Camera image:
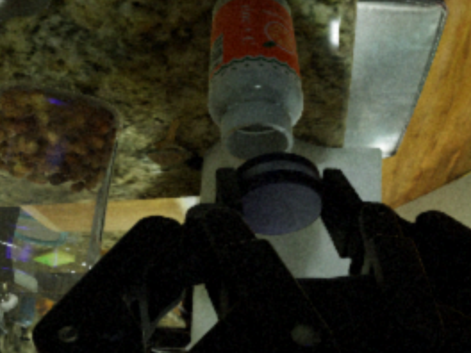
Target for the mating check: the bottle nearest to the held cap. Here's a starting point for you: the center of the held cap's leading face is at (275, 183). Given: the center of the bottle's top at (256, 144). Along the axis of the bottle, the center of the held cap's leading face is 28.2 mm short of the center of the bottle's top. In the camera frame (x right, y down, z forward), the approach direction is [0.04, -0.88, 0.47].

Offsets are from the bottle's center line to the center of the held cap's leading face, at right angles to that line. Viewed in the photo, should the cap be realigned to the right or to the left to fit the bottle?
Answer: Left

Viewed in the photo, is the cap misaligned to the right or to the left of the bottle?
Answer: Right
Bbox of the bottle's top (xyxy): [220, 121, 293, 163]
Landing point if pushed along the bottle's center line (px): (272, 130)
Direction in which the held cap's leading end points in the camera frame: [0.01, -0.77, 0.64]

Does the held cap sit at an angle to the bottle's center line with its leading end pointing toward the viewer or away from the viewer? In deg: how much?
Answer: Away, 10.9°

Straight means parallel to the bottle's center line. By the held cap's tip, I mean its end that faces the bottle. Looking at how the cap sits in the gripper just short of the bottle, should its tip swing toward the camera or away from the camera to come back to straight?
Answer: Its tip should swing 10.9° toward the camera.
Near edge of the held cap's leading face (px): (274, 151)

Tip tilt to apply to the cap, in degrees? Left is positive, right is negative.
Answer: -3.6°

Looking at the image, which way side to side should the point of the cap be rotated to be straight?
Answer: Right

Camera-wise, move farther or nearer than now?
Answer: Farther

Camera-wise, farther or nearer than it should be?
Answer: Nearer
